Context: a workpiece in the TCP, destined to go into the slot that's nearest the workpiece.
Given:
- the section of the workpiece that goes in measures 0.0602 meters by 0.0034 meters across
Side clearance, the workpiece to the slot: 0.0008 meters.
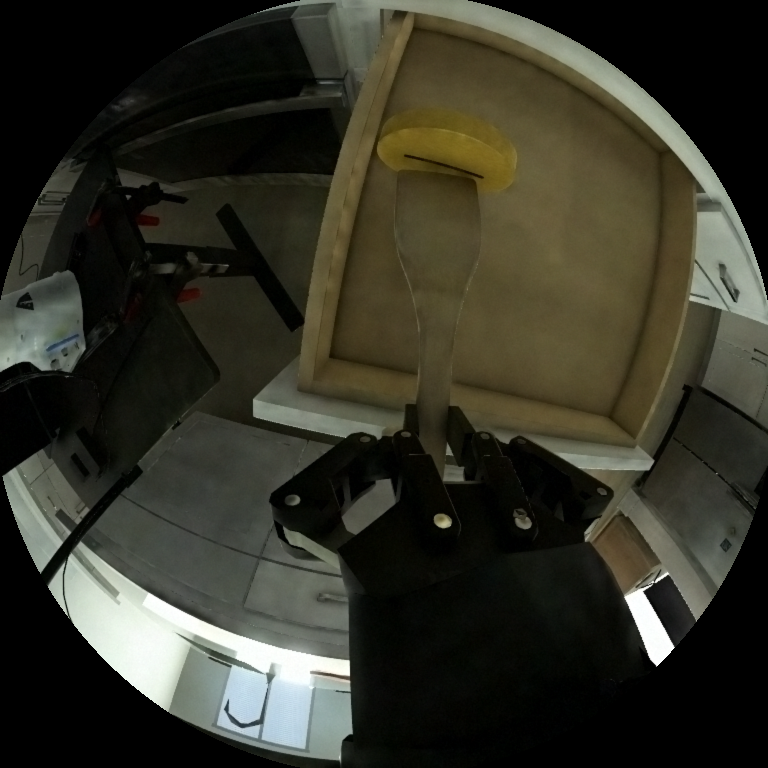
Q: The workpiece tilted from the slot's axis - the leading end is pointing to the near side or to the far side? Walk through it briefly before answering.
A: If it were straight, the workpiece would be seen about 65° from end-on
It's seen about 49° from end-on
Its rear end leans 65 - 49 = 16° to the near side, so its leading end points to the far side
=> Far side

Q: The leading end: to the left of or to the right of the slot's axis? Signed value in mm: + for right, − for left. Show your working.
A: Leading end at [437, 173], slot at [444, 165]
Gap along the axis ≈ 6.6 mm
Pushed straight in, it lands at [439, 166]
Its miss has a component of 5.4 px left
Scale that way ≈ 1.34 px/mm
Offset = 5.4 / 1.34 = 4.0 mm
=> -4.0

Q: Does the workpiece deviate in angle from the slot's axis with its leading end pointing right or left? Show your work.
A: Leading end at [437, 173]
50 mm back along its center line: [438, 225]
If it were straight, that would be at [424, 230]
The difference has a component of 12.9 px right
At about 1.42 px/mm, that's 12.9 / 1.42 = 9.1 mm
Its rear end leans asin(9.1 / 50) = 10° that way, so its leading end points left
=> Left

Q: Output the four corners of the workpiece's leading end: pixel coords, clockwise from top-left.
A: [401, 168], [472, 177], [471, 179], [401, 170]

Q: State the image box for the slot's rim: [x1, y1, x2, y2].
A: [403, 154, 484, 179]

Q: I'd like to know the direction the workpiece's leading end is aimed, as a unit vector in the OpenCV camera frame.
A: [0.05, -1.00, -0.08]
